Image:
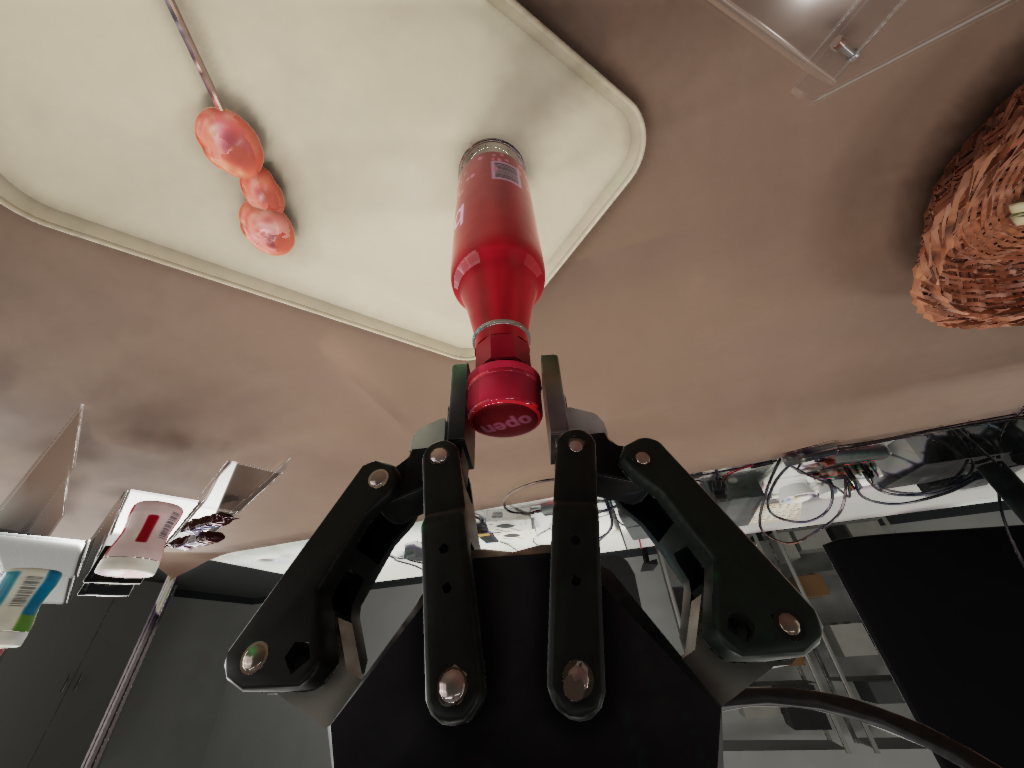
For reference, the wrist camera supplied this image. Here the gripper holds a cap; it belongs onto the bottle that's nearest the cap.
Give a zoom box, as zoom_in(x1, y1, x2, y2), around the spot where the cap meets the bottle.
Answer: zoom_in(420, 320, 560, 460)
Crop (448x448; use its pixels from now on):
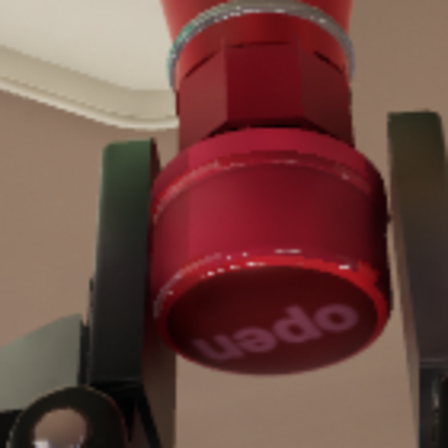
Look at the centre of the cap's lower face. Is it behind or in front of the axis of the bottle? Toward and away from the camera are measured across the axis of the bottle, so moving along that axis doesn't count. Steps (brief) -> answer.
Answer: Leading end at (268, 203), bottle at (268, 175)
Gap along the axis ≈ 7.1 mm
Pushed straight on, it lands at (266, 159)
Its miss has a component of 16.0 px toward the viewer
Scale that way ≈ 4.87 px/mm
Offset = 16.0 / 4.87 = 3.3 mm
So: in front
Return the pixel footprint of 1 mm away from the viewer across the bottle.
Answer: 4.8
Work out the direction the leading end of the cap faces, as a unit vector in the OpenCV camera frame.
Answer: [-0.04, -0.80, 0.59]
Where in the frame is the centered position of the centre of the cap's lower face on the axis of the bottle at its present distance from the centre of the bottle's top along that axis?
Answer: (270, 219)
